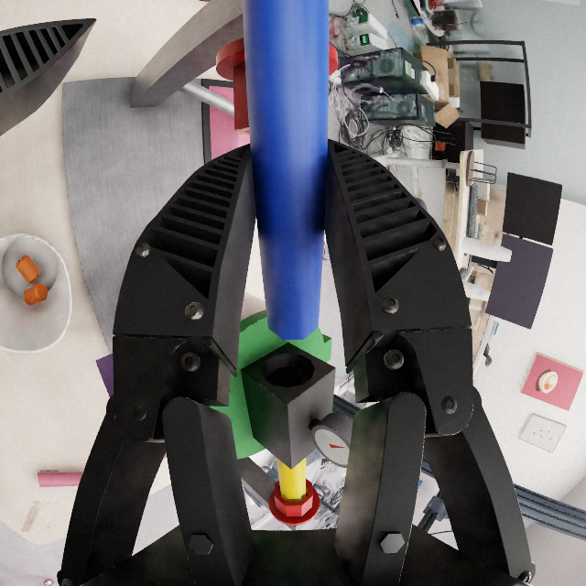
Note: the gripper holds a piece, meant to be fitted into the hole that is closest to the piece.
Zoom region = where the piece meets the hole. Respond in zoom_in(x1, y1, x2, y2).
zoom_in(210, 90, 570, 450)
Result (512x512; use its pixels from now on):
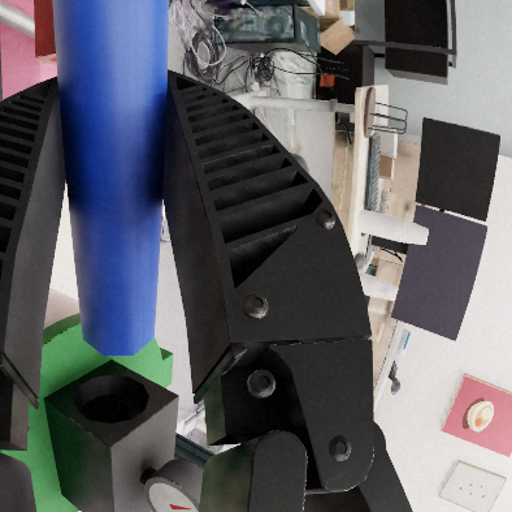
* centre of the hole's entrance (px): [111, 397]
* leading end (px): [118, 331]

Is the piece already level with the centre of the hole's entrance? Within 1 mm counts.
no
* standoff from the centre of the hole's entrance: 37.1 mm
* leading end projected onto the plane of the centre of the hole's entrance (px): [120, 417]

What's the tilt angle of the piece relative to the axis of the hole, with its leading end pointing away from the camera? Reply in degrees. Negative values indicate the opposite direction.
16

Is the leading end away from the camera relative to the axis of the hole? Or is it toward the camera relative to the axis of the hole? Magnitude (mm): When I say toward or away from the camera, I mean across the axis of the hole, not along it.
toward, 11.6 mm
